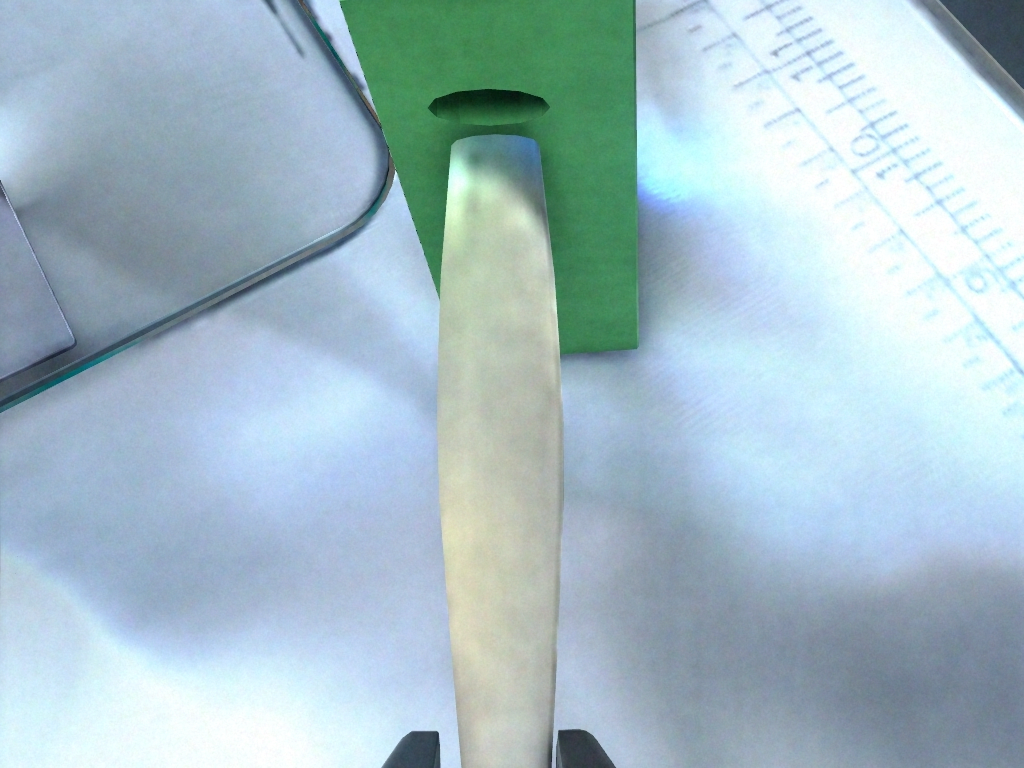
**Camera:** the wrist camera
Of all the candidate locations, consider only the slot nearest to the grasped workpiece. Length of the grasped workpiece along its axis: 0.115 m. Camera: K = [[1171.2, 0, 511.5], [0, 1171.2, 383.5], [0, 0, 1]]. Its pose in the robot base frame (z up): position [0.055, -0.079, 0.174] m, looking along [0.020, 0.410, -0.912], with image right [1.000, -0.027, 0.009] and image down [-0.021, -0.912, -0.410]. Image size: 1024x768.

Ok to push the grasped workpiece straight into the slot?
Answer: Not yet. Move the grasped workpiece 0.6 mm left and 3.3 mm toward the camera. Then guide it straight in.

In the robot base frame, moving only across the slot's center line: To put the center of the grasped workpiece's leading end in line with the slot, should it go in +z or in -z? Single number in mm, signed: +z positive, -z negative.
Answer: 3.3

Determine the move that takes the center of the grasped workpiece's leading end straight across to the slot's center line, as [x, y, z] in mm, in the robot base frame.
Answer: [-0.6, 0.0, 3.3]

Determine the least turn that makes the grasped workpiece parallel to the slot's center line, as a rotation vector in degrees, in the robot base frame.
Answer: [0, 0, 0]

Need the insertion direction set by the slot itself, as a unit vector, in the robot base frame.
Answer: [0.00, 1.00, 0.00]

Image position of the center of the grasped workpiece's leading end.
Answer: (495, 144)

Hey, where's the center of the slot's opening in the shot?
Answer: (489, 107)

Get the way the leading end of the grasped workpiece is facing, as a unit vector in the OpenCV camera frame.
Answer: [-0.02, -0.91, 0.41]

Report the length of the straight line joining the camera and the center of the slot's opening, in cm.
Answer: 13.6 cm

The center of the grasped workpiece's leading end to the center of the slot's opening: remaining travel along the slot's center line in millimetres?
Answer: 2.7 mm

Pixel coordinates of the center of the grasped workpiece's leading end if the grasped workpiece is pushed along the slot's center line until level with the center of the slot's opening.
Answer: (494, 125)

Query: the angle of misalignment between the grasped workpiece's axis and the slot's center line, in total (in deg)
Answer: 0
